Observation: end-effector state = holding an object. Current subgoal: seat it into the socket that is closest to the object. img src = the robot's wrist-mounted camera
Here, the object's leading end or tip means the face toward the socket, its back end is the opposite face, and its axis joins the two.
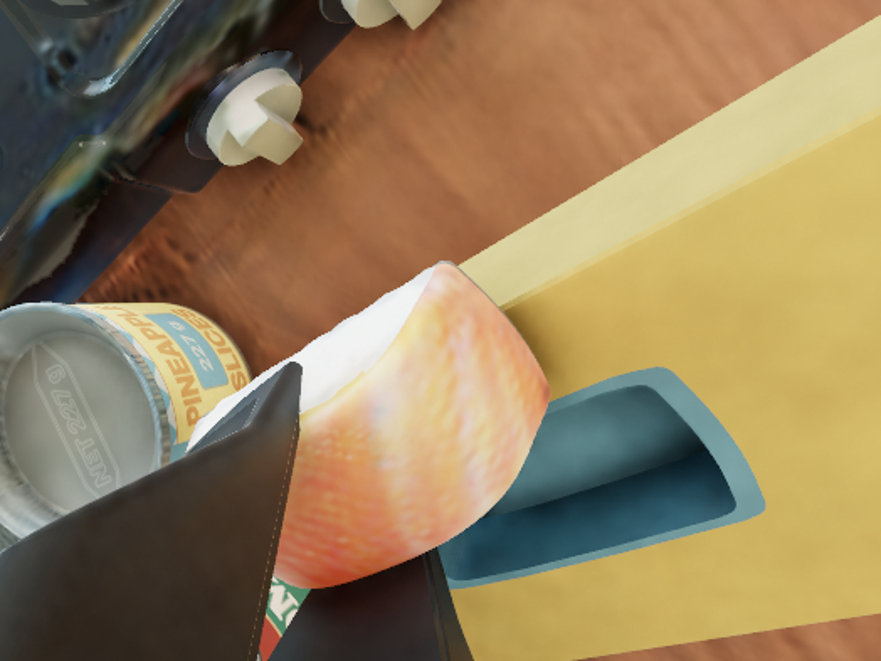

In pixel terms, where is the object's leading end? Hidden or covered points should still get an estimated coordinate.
x=361, y=403

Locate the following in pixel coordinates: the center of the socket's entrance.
x=533, y=499

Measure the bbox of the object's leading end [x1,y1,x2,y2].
[193, 245, 563, 516]

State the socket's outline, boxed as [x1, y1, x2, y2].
[357, 372, 752, 587]

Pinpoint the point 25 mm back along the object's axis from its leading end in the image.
x=325, y=507

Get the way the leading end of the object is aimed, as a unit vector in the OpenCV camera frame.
[0.26, -0.65, 0.72]

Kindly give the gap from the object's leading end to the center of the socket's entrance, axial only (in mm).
5 mm

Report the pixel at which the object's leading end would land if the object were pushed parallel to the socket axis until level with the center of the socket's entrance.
x=371, y=383

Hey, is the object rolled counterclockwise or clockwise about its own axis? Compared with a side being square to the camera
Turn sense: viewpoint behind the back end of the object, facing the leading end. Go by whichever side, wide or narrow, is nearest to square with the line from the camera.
clockwise

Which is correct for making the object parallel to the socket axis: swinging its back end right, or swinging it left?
left

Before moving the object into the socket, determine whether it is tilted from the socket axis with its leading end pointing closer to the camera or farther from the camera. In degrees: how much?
farther, 5 degrees

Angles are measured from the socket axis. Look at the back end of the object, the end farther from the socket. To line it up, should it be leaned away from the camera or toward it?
Away

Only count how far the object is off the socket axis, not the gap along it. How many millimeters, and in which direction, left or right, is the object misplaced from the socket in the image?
33 mm, left

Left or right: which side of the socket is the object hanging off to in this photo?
left

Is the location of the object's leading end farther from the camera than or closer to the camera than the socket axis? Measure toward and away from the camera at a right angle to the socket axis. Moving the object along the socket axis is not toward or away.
closer

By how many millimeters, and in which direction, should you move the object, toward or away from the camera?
14 mm away from the camera
